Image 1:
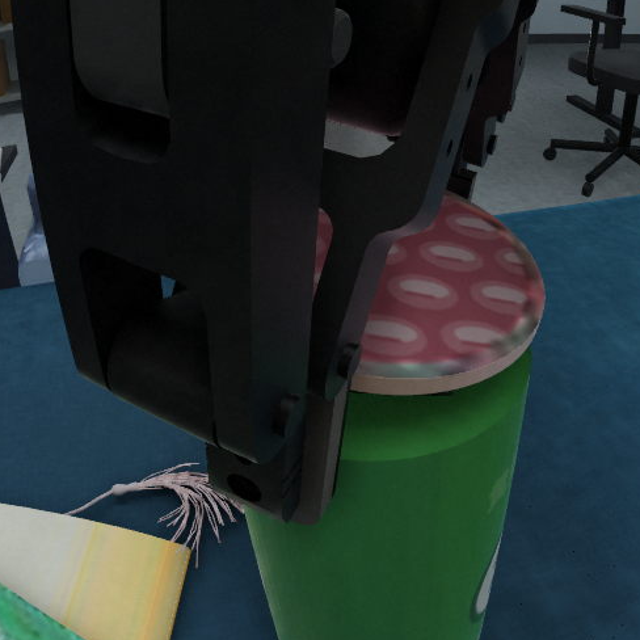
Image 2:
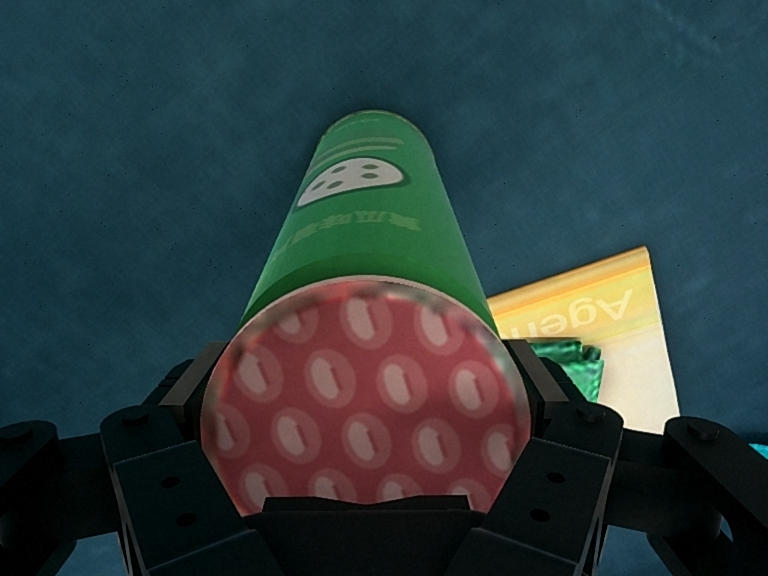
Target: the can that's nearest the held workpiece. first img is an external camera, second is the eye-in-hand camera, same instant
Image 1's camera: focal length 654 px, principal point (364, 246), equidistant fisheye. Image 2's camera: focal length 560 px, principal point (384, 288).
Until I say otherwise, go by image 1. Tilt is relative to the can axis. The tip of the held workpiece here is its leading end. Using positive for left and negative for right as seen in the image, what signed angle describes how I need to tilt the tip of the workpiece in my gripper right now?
-10°
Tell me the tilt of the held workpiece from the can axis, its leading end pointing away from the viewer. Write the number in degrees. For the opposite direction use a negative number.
4
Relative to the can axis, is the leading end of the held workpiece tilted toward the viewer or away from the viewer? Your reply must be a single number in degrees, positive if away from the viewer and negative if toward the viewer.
4
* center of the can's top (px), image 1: (371, 340)
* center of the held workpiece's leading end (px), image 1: (370, 265)
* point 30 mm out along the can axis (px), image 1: (372, 214)
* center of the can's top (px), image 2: (368, 381)
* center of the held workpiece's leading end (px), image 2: (366, 431)
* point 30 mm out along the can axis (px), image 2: (368, 466)
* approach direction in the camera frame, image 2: [-0.03, -0.41, 0.91]
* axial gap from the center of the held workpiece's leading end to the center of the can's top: 18 mm
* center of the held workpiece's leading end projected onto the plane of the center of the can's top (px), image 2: (367, 383)
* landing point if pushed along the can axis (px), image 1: (369, 339)
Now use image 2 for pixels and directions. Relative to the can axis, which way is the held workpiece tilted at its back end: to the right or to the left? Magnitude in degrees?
0°
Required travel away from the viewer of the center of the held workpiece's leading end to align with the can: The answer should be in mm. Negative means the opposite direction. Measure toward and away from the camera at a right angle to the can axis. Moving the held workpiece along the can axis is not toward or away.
-1
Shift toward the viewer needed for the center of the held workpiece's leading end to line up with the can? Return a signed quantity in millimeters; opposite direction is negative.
1
